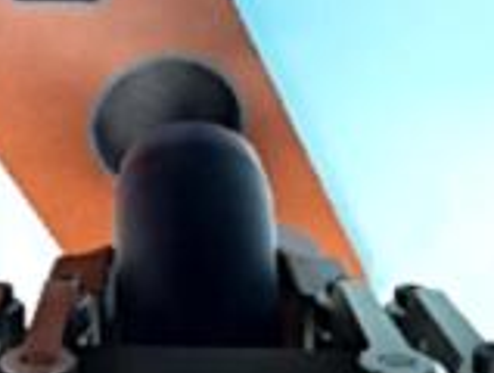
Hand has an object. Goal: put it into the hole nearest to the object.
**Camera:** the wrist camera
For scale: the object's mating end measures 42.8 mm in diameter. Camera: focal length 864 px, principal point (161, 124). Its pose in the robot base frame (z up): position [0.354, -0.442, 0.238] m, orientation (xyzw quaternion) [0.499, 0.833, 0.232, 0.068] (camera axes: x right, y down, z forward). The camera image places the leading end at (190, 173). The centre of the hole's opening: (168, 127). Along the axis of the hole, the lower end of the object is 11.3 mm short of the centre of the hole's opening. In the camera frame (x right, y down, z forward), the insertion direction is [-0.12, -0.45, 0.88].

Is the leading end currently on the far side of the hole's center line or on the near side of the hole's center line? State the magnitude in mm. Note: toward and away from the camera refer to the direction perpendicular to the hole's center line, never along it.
Far side, 10 mm

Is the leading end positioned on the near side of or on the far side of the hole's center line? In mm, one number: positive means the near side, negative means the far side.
-10

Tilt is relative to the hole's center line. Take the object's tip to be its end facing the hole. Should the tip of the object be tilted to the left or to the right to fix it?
The tip should be tilted to the left.

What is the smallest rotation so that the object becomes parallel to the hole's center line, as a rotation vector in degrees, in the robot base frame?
[0, -13, 0]

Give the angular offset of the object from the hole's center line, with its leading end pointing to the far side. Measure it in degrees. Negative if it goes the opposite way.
-9

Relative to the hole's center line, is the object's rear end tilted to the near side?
No

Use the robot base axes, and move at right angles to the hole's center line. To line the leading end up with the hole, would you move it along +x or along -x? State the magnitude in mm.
-x, 6 mm

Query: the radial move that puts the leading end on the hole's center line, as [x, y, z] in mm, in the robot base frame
[-5.7, -9.2, 0.0]

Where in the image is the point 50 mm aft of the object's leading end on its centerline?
(196, 309)

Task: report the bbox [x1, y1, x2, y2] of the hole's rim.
[94, 59, 240, 191]

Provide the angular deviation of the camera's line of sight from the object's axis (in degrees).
41°

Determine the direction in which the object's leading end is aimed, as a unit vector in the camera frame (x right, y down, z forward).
[0.00, -0.61, 0.79]

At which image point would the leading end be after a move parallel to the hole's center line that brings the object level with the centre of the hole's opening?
(185, 154)

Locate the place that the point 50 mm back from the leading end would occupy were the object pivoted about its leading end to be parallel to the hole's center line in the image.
(221, 279)

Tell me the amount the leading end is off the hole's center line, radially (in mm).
11 mm
